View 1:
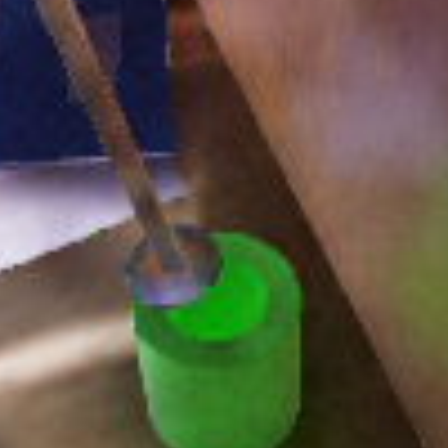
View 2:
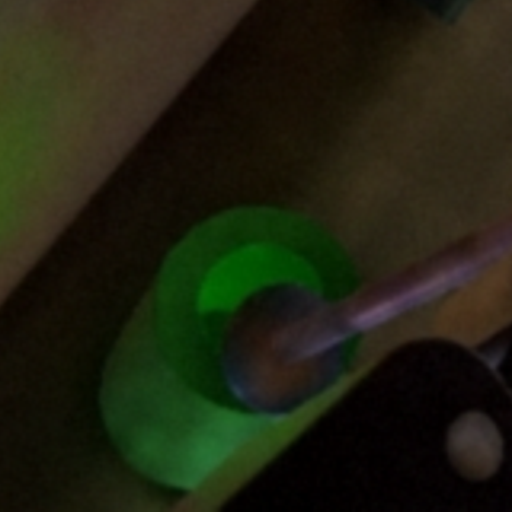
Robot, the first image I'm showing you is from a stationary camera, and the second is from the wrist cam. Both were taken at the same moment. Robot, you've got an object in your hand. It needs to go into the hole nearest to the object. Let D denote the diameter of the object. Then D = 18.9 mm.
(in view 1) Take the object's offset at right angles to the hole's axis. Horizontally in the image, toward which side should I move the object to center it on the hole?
The right.
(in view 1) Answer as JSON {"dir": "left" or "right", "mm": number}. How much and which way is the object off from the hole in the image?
{"dir": "left", "mm": 6.9}
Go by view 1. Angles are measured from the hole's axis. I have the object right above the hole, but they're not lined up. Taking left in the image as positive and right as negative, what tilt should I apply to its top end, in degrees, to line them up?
-10°
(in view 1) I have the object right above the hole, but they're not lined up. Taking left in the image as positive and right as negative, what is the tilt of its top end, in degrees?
10°
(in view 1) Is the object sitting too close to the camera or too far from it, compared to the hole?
Too far
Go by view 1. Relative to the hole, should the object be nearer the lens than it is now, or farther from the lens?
Nearer
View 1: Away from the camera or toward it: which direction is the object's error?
Away from the camera.
